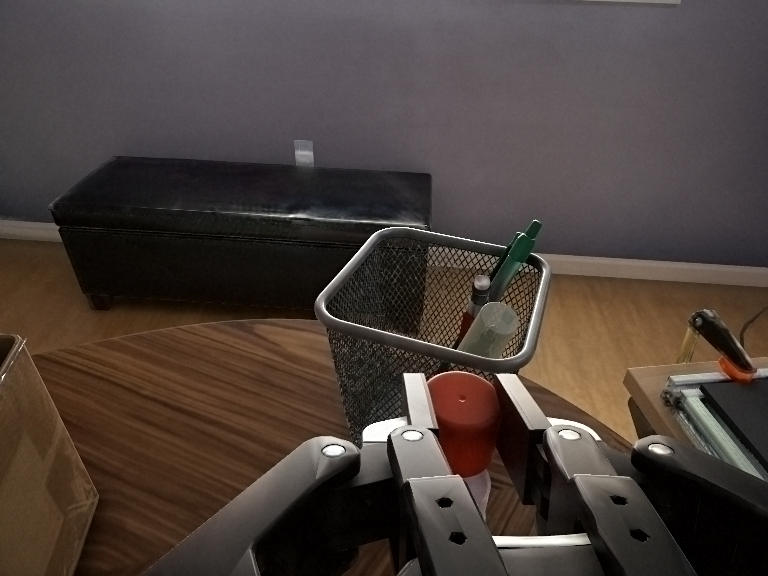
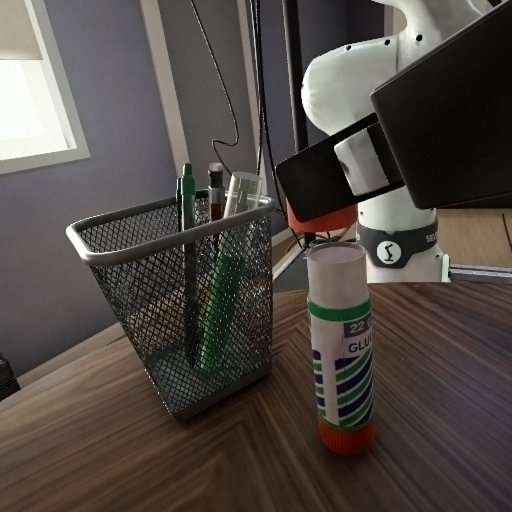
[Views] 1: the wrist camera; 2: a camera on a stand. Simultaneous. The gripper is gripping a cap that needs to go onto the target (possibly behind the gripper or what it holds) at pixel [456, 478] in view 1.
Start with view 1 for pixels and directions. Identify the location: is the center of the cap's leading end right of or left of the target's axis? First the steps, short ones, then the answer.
Bottom at (454,444), target at (456,478)
Gap along the axis ≈ 12.9 mm
Pushed straight on, it lands at (449,469)
Its miss has a component of 8.0 px left
Scale that way ≈ 3.0 px/mm
Offset = 8.0 / 3.0 = 2.7 mm
Answer: Left

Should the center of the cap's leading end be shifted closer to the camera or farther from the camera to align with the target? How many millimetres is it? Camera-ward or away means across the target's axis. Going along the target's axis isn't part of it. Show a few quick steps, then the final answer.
View 1: bottom at (454,444), target at (456,478)
View 2: bottom at (322,221), target at (335,251)
Let g be the gap along the axis, d the offset away from view 1's camera, and s the offset to the right in view 1
s ≈ -2.7 mm
In view 1 it looks 10.4 mm out along the axis: 0.6 g + 0.8 d + 0.01 s = 10.4
In view 2 it looks 12.0 mm out along the axis: 0.93 g + 0.23 d + 0.29 s = 12.0
Solving: g = 12.9 mm, d = 3.3 mm
Answer: Closer, 3.3 mm

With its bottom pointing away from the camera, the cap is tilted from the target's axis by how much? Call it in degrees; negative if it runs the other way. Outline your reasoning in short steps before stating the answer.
Bottom at (454,444)
20 mm back along its center line: (461,401)
If it were straight, that would be at (461,401)
The difference has a component of 0.1 px farther from the camera
At about 2.36 px/mm, that's 0.1 / 2.36 = 0.0 mm
Its back end leans asin(0.0 / 20) = 0° that way
Answer: 0

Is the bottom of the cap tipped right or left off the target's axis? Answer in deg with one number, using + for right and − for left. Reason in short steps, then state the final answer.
Bottom at (454,444)
20 mm back along its center line: (461,401)
If it were straight, that would be at (461,401)
The difference has a component of 0.0 px left
At about 3.3 px/mm, that's 0.0 / 3.3 = 0.0 mm
Its back end leans asin(0.0 / 20) = 0° that way
Answer: 0
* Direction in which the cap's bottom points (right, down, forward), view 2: [0.14, 0.92, 0.36]
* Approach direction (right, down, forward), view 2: [0.14, 0.92, 0.36]
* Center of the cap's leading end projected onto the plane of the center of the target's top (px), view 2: (324,252)
